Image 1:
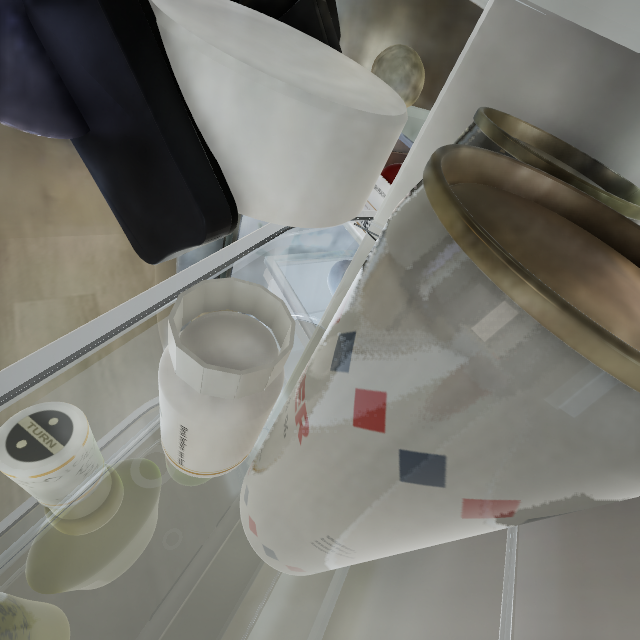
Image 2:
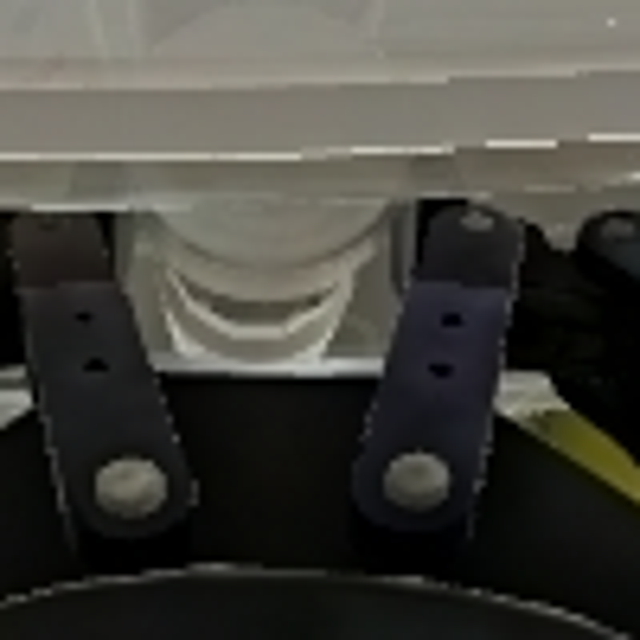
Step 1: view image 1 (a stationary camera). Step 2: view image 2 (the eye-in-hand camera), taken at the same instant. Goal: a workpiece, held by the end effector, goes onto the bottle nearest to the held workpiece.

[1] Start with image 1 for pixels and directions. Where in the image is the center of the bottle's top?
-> (236, 320)
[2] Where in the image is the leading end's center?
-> (265, 159)
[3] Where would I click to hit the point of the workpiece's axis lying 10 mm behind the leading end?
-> (278, 106)
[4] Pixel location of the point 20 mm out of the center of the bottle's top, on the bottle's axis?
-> (248, 273)
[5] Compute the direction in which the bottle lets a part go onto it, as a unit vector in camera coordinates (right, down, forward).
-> [-0.33, 0.62, 0.71]
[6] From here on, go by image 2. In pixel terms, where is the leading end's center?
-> (265, 170)
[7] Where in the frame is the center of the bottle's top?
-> (258, 235)
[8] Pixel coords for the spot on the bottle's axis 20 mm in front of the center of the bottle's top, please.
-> (262, 207)
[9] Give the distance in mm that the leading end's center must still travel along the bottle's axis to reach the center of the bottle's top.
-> 49.2 mm
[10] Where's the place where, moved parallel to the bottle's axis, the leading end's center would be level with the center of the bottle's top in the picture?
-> (256, 247)
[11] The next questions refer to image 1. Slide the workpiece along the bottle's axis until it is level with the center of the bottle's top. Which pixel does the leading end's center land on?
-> (231, 314)
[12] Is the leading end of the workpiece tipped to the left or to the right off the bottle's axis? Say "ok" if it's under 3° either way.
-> ok
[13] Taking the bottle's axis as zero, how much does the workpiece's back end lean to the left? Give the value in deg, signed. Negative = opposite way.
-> -1
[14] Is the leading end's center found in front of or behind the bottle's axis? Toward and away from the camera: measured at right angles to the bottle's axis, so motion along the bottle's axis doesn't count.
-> Behind
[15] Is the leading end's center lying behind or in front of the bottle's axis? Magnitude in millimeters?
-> 1.8 mm behind
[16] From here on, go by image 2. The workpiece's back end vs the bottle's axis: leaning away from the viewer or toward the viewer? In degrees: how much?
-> 1° away
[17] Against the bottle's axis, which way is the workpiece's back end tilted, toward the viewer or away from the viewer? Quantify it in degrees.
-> 1° away
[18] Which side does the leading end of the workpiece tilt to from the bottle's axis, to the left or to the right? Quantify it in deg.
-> 1° right
